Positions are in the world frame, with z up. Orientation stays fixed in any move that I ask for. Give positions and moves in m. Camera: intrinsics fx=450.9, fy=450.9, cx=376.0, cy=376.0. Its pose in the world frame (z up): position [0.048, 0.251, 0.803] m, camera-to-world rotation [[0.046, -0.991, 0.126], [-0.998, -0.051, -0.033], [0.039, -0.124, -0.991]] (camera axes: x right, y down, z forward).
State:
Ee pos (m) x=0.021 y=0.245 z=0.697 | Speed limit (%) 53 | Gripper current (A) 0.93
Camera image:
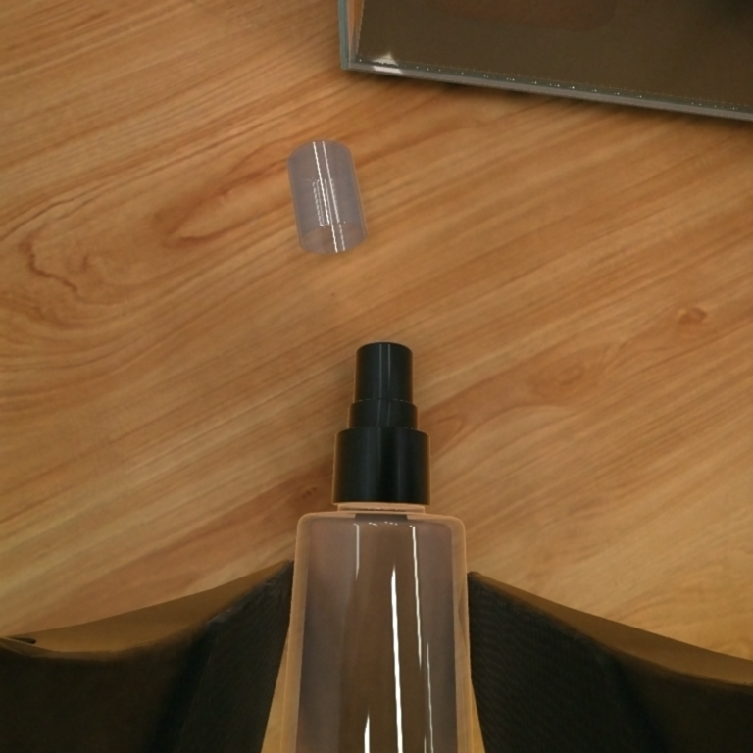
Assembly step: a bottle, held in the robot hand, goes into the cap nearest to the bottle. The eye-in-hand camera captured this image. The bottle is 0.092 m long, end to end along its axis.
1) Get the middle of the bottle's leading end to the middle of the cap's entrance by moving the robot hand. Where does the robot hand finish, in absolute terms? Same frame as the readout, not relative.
x=0.053 y=0.260 z=0.690
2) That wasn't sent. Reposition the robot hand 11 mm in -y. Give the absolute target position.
x=0.021 y=0.234 z=0.697
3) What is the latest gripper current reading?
0.93 A
